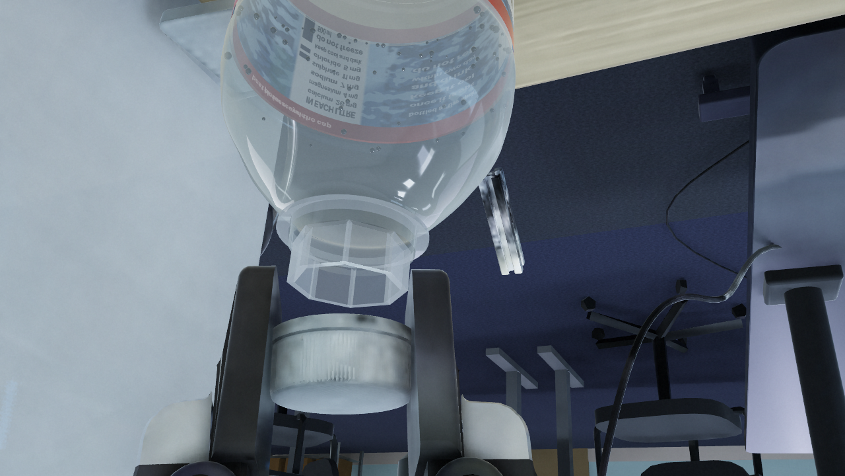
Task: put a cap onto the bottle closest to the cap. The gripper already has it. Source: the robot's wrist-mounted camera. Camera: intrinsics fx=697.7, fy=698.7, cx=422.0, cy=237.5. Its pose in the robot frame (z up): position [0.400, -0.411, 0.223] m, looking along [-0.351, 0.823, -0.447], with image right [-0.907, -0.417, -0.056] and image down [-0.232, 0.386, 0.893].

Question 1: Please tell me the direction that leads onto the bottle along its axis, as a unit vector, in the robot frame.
[0.00, 0.00, -1.00]

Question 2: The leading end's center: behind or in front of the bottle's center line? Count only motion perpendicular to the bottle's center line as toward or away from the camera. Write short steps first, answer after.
Leading end at (343, 337), bottle at (347, 286)
Gap along the axis ≈ 8.6 mm
Pushed straight on, it lands at (348, 296)
Its miss has a component of 10.2 px away from the viewer
Scale that way ≈ 1.88 px/mm
Offset = 10.2 / 1.88 = 5.4 mm
So: behind

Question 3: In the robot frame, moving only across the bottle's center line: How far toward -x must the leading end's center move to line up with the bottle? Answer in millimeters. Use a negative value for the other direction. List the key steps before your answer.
Move to the right ≈ -0.4 mm, along [-0.96, -0.29, 0.00]
Move away from the viewer ≈ -5.4 mm, along [-0.29, 0.96, 0.00]
x: -0.4 × -0.96 + -5.4 × -0.29 = 2.0 mm
So: -2.0

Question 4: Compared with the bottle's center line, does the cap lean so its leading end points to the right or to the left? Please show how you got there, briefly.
Leading end at (343, 337)
10 mm back along its center line: (342, 388)
If it were straight, that would be at (338, 388)
The difference has a component of 4.0 px to the right
At about 5.31 px/mm, that's 4.0 / 5.31 = 0.8 mm
Its rear end leans asin(0.8 / 10) = 5° that way, so its leading end points to the left
So: left

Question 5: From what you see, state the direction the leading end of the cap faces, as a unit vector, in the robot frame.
[0.07, 0.02, -1.00]

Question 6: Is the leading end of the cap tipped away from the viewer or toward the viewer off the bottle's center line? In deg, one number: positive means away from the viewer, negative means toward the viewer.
0
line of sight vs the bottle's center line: 68°
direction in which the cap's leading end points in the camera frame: [-0.02, -0.90, 0.44]
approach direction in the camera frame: [0.06, -0.89, 0.45]
